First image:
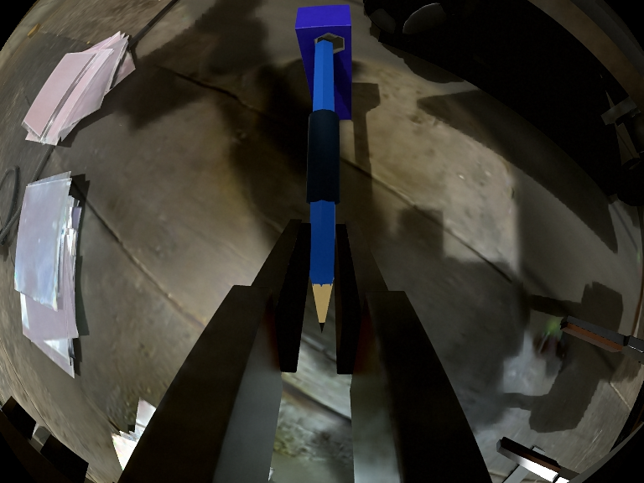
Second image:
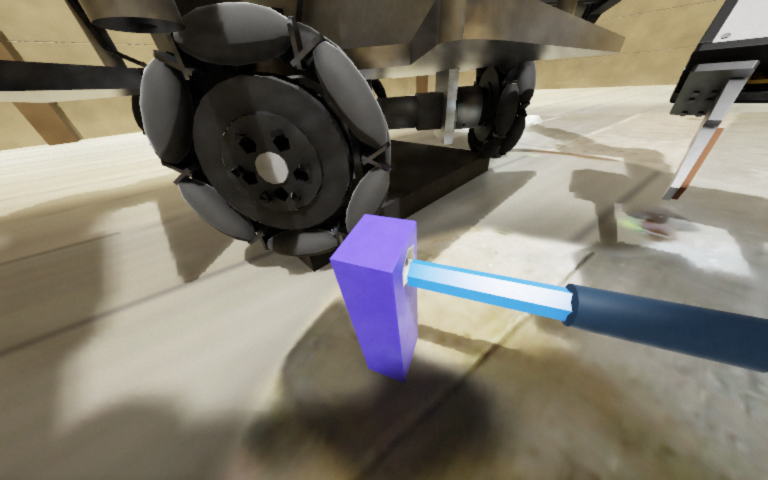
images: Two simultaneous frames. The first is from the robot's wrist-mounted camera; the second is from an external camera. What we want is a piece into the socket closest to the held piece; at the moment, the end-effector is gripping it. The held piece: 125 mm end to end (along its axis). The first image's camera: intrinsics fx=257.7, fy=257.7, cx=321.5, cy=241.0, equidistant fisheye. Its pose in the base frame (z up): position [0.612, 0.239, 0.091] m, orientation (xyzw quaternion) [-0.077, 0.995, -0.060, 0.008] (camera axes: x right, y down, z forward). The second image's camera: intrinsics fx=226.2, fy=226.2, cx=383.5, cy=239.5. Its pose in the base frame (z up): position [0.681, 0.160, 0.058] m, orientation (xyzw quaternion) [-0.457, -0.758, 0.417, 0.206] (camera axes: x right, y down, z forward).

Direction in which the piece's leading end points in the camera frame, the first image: [0.01, -0.99, 0.13]
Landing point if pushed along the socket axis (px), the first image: [324, 45]
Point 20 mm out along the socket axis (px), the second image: [468, 277]
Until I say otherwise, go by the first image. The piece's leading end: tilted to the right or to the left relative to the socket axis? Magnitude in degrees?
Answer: 0°
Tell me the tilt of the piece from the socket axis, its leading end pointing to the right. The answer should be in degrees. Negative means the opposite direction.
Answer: 0
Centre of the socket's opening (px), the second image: [408, 265]
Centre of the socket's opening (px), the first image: [329, 44]
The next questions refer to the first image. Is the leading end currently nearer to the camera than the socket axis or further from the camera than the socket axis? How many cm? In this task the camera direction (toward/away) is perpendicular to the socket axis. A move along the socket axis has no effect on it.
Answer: Further, 0.1 cm
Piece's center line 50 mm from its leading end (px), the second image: [590, 309]
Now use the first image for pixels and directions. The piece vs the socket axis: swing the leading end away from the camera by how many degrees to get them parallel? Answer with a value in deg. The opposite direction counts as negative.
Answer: 0
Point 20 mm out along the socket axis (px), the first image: [329, 71]
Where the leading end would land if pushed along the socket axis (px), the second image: [406, 271]
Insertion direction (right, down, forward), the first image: [0.02, -0.99, 0.12]
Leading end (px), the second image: [410, 272]
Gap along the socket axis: 0.1 cm
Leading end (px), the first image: [324, 46]
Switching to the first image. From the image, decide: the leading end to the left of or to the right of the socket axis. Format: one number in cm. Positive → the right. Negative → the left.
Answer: -0.2
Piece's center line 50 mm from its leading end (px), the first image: [323, 128]
